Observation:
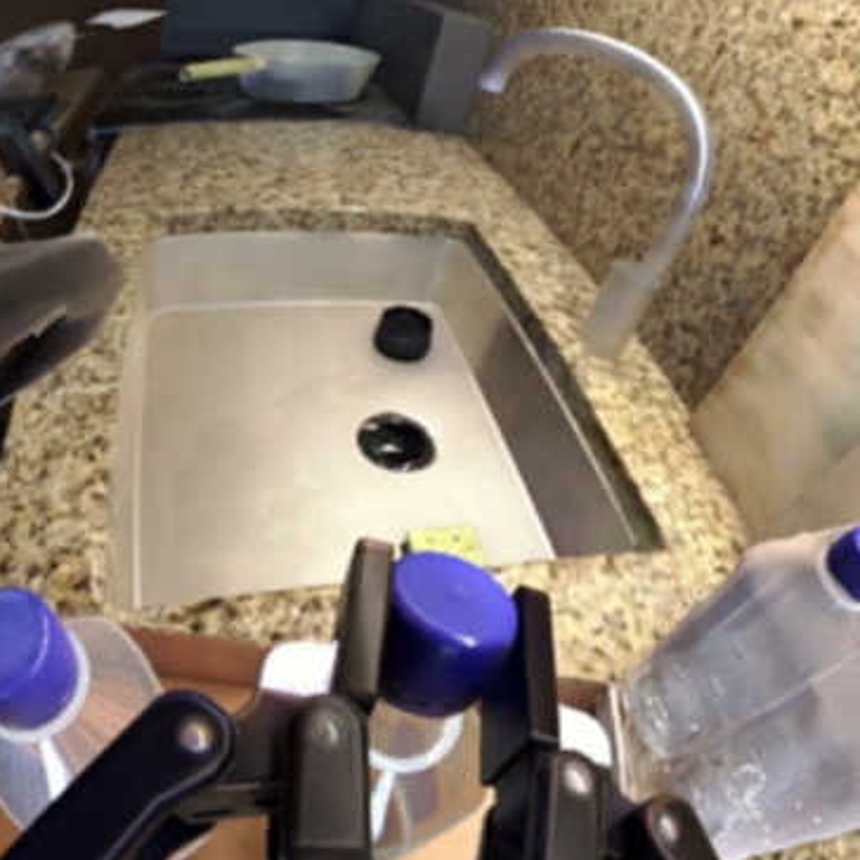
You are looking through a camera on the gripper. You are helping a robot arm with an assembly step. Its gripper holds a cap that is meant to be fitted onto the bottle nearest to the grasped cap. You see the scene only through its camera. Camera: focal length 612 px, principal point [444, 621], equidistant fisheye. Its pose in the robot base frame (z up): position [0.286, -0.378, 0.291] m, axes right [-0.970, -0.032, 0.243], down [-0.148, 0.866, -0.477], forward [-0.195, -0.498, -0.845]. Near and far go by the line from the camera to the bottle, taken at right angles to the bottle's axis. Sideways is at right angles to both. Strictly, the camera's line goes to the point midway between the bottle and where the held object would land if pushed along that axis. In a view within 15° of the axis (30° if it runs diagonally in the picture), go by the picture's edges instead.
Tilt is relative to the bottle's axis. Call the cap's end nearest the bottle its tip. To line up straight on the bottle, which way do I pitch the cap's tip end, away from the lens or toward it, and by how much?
Away from the lens, 20°
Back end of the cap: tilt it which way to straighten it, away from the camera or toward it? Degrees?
Toward the camera, 20°
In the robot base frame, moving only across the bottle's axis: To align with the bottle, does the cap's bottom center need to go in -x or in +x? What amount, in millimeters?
-x, 0.5 mm
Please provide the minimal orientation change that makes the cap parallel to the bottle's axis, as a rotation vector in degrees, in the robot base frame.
[-18, 8, 0]
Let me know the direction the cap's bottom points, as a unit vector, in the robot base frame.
[0.13, 0.31, -0.94]
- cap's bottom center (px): [418, 666]
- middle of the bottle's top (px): [413, 680]
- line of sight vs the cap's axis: 47°
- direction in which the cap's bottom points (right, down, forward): [-0.37, 0.70, 0.61]
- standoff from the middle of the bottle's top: 7.7 mm
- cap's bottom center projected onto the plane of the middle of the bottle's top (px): [411, 679]
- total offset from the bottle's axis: 0.5 mm
